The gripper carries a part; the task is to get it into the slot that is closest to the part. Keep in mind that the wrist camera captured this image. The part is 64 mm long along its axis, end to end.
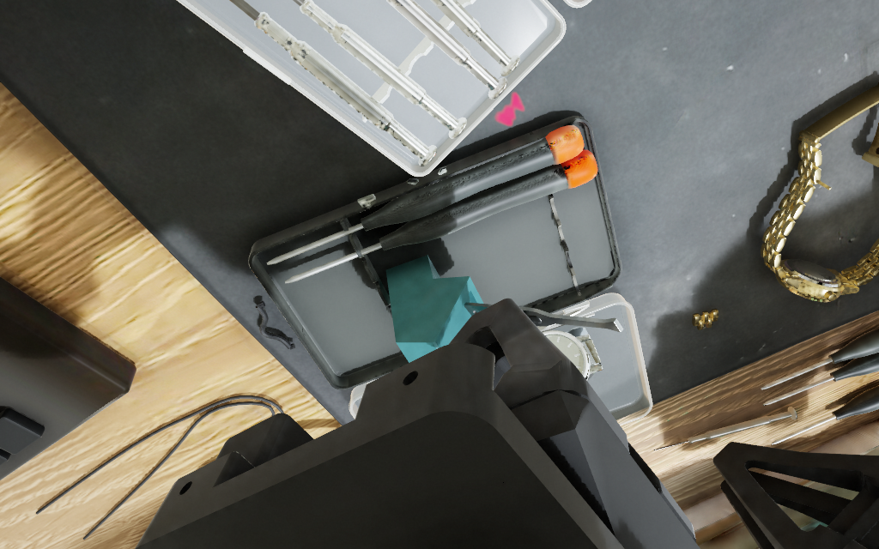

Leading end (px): (469, 310)
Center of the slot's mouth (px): (473, 302)
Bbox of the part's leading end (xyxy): [462, 302, 476, 319]
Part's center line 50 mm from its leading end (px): (577, 321)
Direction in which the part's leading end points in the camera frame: [-0.52, -0.01, 0.85]
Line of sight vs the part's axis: 34°
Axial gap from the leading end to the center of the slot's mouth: 0.1 cm
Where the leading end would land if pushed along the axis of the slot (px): (465, 310)
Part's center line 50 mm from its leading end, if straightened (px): (619, 306)
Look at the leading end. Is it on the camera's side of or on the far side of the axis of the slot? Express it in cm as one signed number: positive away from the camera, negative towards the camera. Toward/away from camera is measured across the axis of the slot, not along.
-0.5
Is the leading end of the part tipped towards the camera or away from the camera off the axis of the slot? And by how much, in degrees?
Away, 24°
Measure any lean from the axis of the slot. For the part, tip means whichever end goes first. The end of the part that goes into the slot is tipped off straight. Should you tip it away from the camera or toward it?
toward
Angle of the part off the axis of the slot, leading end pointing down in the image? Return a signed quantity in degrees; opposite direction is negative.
-4
